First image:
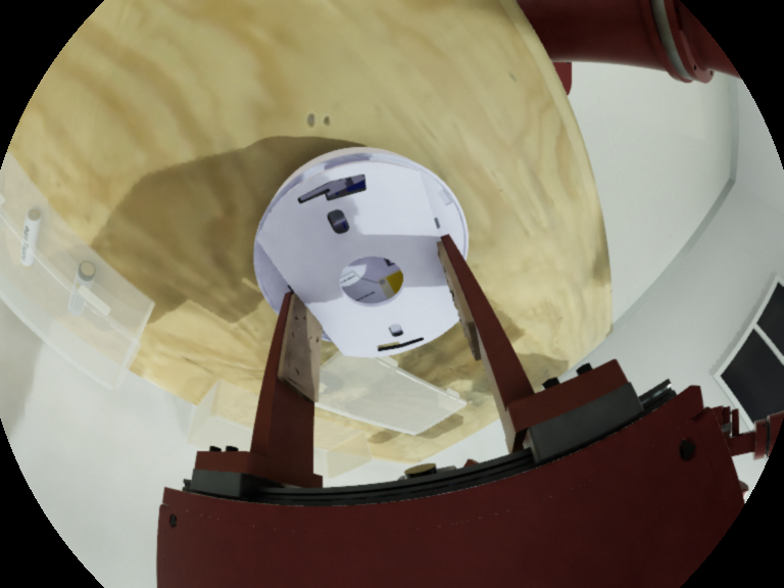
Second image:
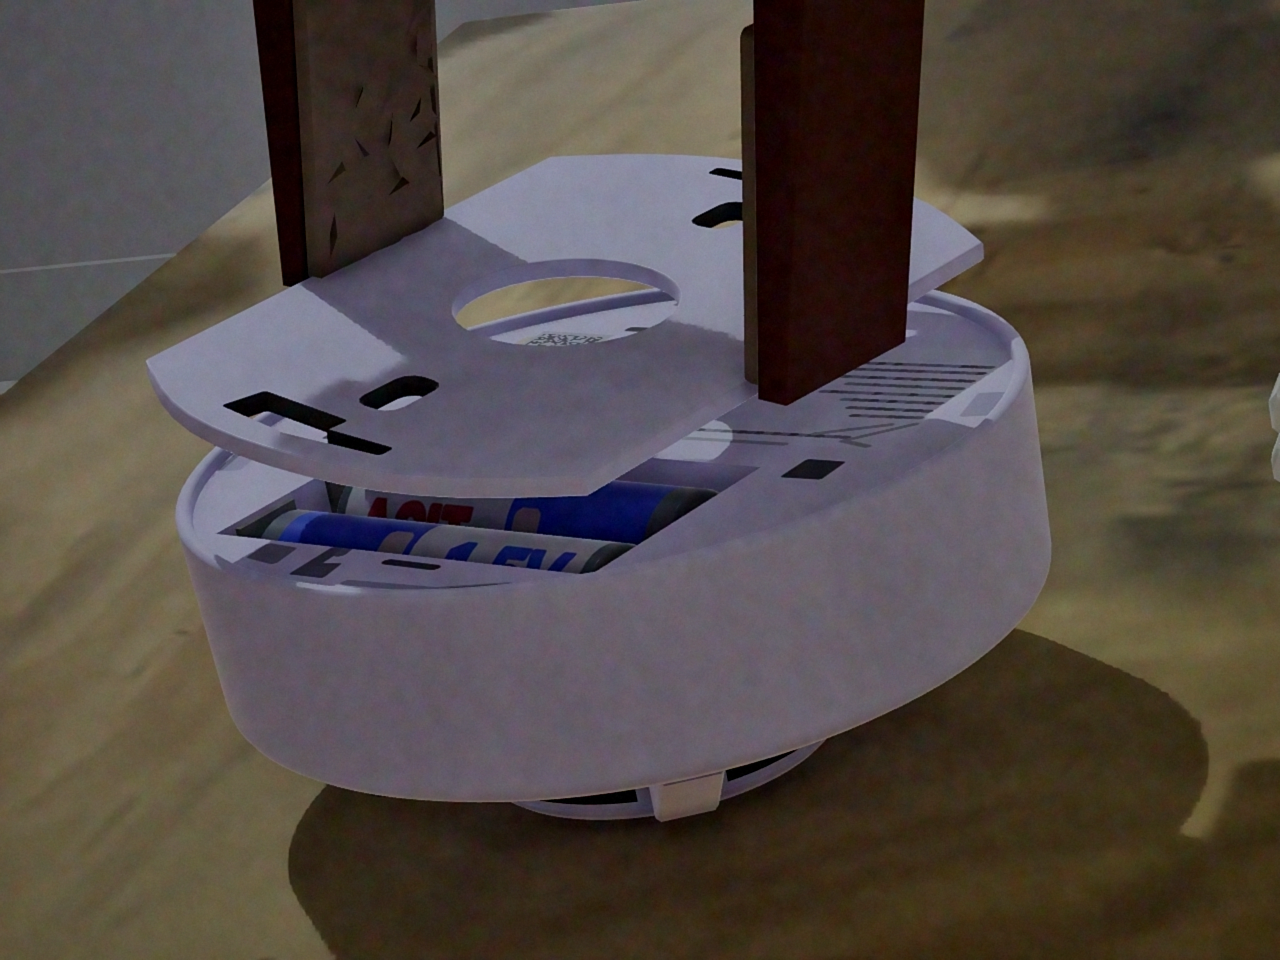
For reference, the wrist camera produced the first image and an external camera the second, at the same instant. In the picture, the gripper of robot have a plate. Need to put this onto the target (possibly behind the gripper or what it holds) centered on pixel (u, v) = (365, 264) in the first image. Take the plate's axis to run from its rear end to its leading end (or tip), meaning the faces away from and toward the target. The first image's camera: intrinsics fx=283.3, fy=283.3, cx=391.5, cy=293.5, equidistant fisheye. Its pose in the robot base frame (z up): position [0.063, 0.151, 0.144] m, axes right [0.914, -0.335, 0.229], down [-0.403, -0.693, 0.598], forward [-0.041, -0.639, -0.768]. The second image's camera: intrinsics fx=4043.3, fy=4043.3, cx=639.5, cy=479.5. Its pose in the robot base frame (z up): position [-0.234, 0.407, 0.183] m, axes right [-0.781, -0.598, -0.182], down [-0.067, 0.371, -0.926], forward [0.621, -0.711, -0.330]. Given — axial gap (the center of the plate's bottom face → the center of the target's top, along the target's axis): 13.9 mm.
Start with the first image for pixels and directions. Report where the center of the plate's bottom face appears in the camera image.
(371, 280)
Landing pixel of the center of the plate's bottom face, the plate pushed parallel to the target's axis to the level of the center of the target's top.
(365, 263)
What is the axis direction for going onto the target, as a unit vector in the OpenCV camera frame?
[-0.23, -0.60, 0.77]
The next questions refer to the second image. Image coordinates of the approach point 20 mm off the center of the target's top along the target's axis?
(568, 266)
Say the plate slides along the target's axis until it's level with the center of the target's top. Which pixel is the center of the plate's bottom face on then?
(595, 436)
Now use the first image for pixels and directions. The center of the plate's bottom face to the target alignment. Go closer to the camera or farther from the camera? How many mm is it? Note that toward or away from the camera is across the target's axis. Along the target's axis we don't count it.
0.8 mm farther
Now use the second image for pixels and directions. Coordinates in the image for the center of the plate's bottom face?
(572, 319)
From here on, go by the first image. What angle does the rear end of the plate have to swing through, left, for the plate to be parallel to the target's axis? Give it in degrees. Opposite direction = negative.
-8.9
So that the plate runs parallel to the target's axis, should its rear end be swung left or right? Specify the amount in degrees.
8.9 degrees right
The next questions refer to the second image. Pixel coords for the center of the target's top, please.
(602, 433)
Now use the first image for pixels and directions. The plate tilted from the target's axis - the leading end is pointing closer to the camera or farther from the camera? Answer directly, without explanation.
Closer
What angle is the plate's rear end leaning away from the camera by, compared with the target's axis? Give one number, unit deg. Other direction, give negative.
1.9
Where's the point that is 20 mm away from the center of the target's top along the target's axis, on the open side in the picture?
(373, 291)
